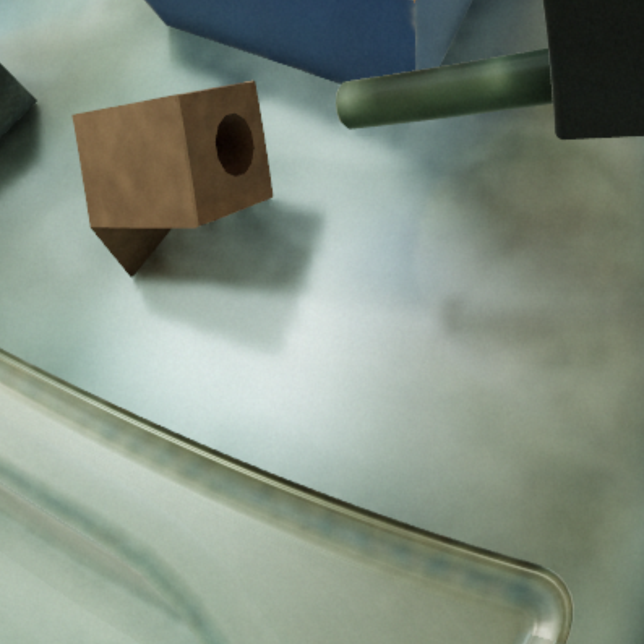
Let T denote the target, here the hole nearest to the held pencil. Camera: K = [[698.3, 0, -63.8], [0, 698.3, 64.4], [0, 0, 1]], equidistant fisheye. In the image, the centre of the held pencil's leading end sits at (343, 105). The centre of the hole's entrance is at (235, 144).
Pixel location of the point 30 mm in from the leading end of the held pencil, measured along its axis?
(507, 82)
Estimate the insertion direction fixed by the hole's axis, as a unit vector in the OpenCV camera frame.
[-0.47, 0.18, 0.87]
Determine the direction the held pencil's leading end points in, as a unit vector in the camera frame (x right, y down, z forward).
[-0.53, 0.15, 0.83]
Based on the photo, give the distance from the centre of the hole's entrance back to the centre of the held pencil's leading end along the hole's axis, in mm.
30 mm
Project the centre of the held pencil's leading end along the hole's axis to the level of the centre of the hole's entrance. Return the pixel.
(216, 126)
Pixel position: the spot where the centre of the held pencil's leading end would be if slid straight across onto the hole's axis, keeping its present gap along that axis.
(360, 127)
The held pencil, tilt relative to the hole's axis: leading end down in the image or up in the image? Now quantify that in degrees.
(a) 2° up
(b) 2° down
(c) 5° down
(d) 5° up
a
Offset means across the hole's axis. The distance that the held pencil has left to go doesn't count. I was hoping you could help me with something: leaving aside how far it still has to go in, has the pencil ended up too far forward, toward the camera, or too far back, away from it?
forward
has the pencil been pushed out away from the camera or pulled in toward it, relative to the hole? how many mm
pulled in toward the camera, 6 mm
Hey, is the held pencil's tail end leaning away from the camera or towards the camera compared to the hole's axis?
away
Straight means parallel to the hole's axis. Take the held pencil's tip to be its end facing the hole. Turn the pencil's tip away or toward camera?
away
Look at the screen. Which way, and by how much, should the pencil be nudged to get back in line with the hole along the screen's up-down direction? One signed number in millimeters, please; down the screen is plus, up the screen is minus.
+4 mm
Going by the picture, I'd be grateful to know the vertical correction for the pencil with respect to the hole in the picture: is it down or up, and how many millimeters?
Down, 4 mm
